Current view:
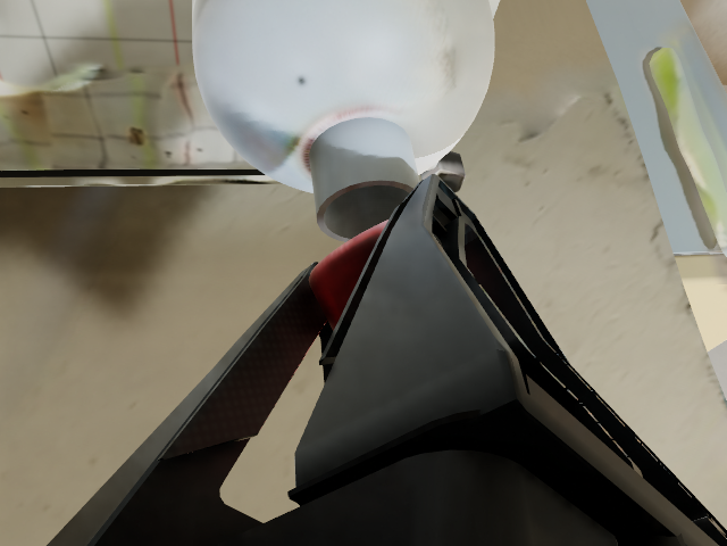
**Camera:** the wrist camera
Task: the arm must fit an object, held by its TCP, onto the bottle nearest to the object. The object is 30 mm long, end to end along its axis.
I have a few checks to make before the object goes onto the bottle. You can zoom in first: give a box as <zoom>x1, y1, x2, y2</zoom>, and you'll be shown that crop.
<zoom>210, 110, 460, 360</zoom>
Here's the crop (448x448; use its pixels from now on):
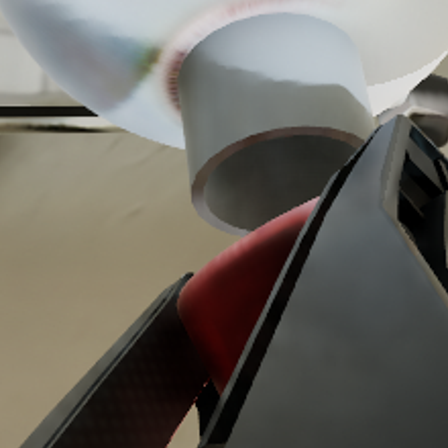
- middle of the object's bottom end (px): (290, 238)
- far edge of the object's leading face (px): (283, 269)
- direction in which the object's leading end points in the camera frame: [-0.47, -0.87, 0.17]
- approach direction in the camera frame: [-0.13, -0.87, 0.48]
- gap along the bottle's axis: 11.2 mm
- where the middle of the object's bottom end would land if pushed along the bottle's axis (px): (276, 151)

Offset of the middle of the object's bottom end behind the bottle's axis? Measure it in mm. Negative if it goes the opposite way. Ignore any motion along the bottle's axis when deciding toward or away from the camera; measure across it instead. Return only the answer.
-7.2

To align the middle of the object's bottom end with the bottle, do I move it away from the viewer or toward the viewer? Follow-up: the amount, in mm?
7.2 mm away

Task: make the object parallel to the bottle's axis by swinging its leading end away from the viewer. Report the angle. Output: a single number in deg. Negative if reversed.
19

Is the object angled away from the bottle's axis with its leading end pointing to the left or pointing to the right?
left

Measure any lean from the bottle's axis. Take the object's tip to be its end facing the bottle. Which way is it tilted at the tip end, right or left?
left
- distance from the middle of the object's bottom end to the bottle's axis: 7.2 mm
